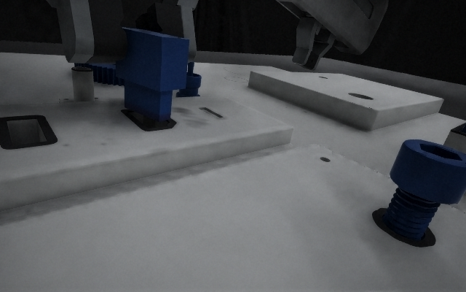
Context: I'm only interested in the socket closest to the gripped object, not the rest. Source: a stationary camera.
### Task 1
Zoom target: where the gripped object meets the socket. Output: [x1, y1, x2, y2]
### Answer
[40, 10, 180, 150]
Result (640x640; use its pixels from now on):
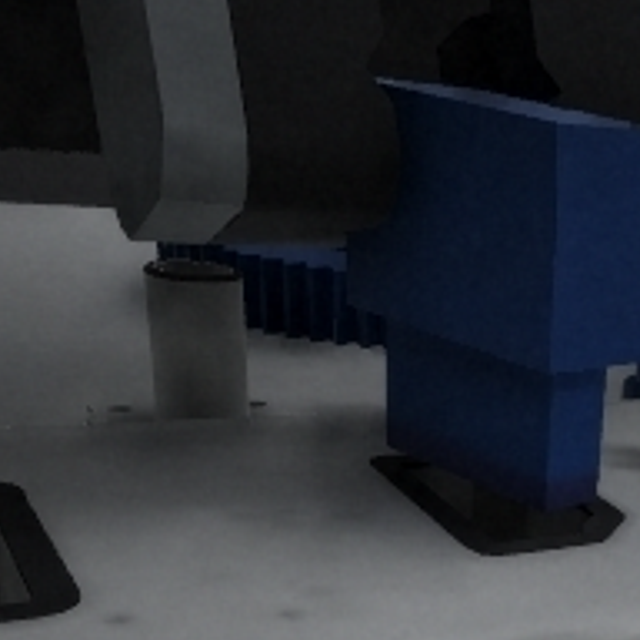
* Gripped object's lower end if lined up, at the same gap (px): (504, 468)
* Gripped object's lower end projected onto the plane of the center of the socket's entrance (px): (501, 497)
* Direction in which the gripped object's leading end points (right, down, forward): [-0.16, 0.90, 0.40]
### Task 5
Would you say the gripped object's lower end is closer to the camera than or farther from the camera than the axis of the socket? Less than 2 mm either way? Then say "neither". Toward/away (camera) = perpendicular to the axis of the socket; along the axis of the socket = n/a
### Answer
neither
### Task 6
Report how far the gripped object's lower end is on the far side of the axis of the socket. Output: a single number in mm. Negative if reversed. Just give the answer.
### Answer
-0.5
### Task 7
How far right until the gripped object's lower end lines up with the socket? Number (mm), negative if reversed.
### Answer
+0.2
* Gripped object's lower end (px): (502, 470)
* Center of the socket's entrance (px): (503, 494)
